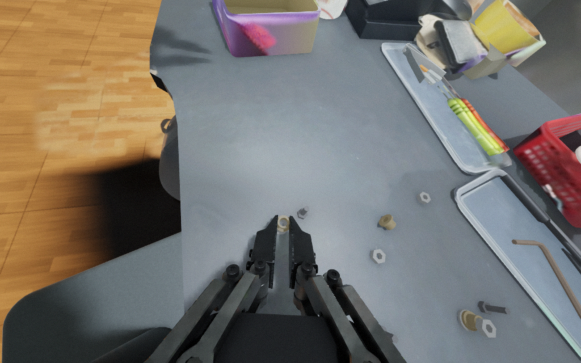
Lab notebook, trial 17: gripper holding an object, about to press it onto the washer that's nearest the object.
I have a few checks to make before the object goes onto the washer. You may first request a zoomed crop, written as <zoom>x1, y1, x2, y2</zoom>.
<zoom>240, 180, 340, 280</zoom>
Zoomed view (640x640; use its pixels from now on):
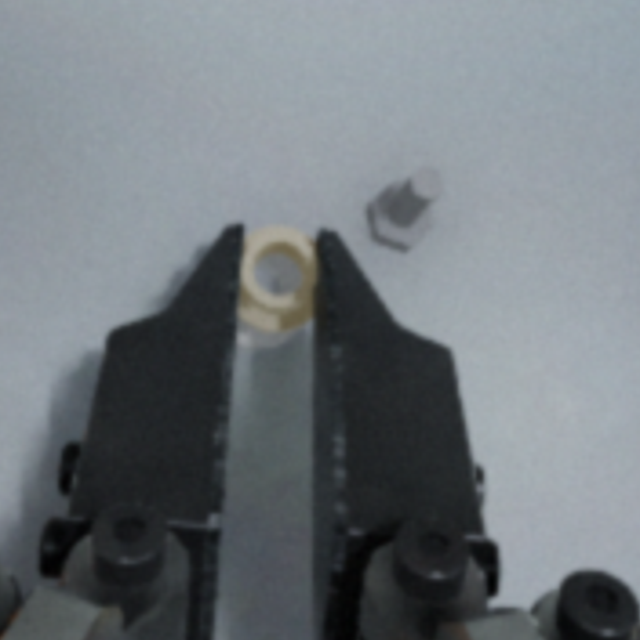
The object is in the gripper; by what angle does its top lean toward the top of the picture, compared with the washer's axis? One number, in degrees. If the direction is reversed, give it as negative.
-4
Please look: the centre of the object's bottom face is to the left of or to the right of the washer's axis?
Right
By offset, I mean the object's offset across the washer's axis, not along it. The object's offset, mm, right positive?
1.5 mm
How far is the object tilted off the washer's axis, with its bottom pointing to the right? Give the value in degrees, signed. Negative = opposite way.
+4
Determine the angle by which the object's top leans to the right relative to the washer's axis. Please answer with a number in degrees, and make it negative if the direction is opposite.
-4
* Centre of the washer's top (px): [259, 288]
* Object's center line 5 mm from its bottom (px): [278, 273]
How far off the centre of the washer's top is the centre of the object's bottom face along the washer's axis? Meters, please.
Hard to tell from nearly end-on: roughly 0.0000 to 0.0150 m. A look from the side would settle it.
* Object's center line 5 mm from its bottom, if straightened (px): [281, 271]
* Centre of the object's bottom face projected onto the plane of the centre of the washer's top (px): [270, 290]
